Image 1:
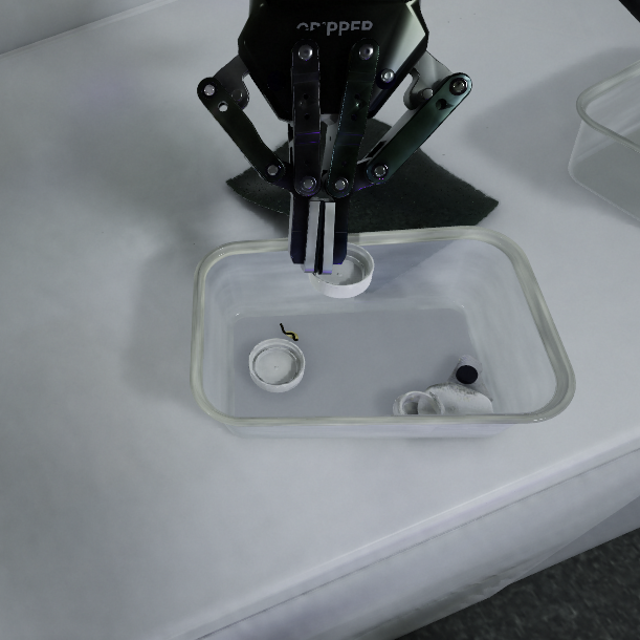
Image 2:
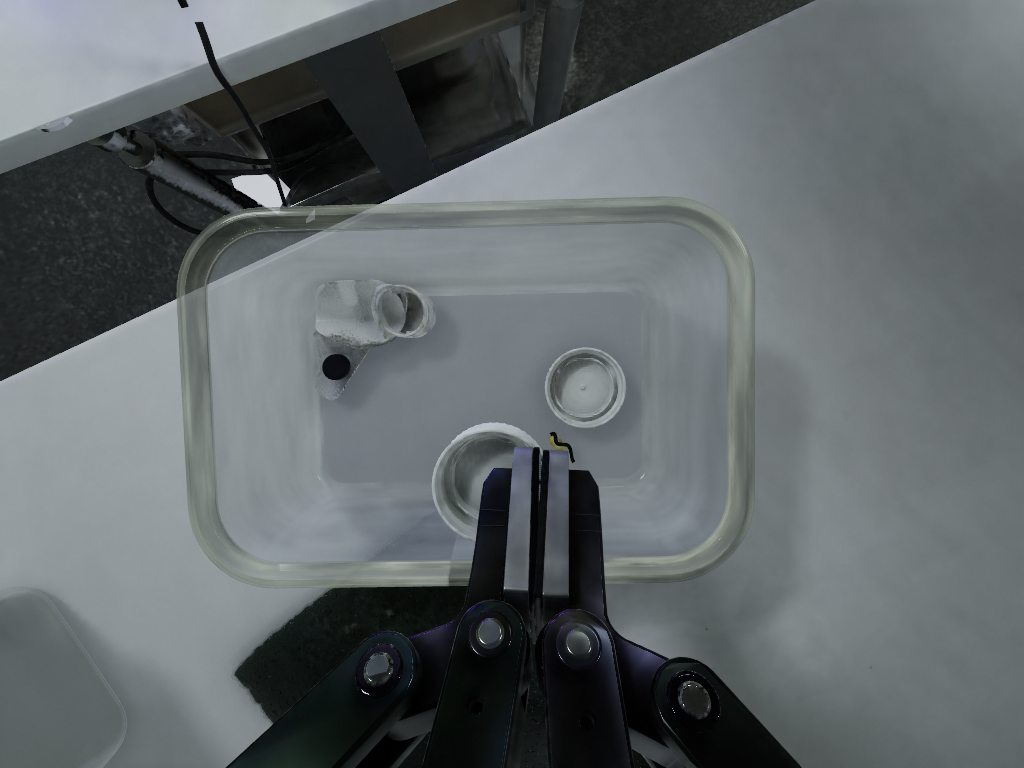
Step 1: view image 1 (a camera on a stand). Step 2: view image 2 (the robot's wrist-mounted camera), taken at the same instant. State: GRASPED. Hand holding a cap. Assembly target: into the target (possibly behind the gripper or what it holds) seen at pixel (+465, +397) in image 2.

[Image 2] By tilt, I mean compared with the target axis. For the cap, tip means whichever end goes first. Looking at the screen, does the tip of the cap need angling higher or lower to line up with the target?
Lower
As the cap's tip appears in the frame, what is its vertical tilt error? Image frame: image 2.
Tip tilted up
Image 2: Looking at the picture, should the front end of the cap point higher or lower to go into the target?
lower
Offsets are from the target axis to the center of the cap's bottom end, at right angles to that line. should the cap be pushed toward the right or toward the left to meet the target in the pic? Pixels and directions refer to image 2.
toward the left
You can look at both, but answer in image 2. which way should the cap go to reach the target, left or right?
left
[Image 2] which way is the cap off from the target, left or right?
right
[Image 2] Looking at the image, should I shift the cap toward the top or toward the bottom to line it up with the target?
Shift it toward the top of the image.
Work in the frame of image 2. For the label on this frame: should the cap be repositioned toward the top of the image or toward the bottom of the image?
Top
